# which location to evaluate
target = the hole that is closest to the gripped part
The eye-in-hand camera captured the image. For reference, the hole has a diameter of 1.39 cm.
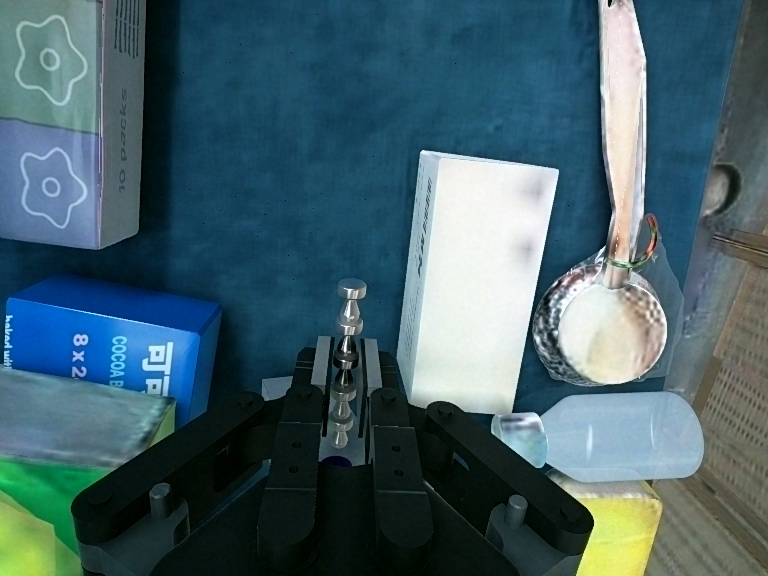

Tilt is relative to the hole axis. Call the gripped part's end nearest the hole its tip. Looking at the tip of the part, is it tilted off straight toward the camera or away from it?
Away
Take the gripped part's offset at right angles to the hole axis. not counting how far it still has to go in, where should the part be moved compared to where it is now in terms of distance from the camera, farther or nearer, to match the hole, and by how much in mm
farther, 3.7 mm
